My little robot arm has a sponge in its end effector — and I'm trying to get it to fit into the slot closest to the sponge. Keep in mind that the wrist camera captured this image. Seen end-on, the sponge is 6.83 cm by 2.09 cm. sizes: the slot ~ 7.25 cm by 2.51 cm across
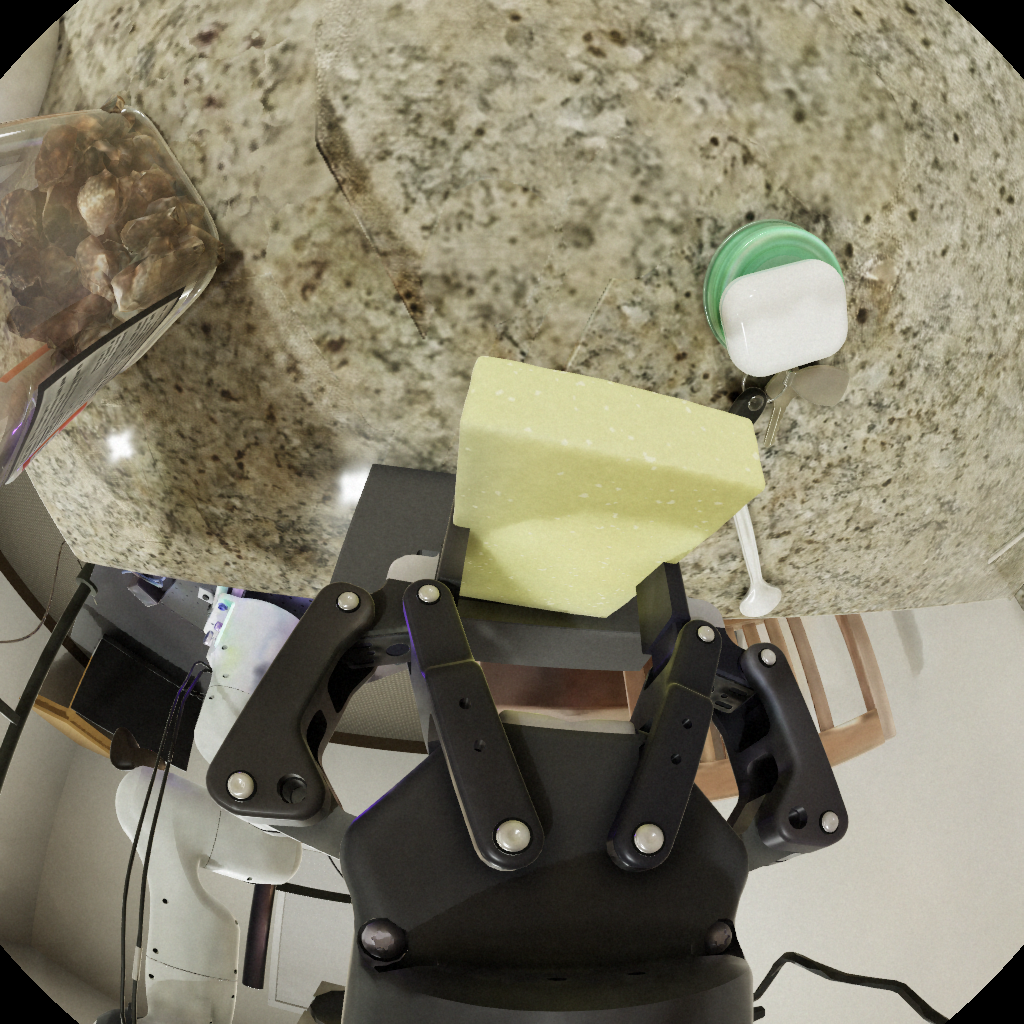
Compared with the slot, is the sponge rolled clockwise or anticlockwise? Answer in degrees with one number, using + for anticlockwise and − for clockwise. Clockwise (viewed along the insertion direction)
-3.9

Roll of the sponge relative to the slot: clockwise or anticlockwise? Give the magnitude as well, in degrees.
Clockwise, 3.9 degrees

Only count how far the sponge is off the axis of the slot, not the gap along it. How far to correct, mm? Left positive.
15.1 mm

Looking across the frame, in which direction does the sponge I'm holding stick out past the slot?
To the right.

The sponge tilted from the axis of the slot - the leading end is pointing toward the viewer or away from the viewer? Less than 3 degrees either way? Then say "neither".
Away

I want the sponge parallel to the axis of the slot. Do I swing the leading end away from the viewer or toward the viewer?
Toward

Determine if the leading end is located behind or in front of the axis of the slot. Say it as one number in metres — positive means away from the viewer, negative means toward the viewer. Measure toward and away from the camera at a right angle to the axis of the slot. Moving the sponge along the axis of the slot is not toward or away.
-0.0008
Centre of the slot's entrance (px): (496,580)
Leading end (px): (532,585)
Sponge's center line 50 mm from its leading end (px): (559,538)
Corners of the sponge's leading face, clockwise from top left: (457,549), (608,575), (606,619), (448,594)
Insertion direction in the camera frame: [-0.17, 0.73, 0.66]
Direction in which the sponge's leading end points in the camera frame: [-0.14, 0.45, 0.88]
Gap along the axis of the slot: 0.0041 m
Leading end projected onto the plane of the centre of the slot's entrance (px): (530,591)
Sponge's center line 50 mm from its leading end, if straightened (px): (560,496)
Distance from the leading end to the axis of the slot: 0.0151 m
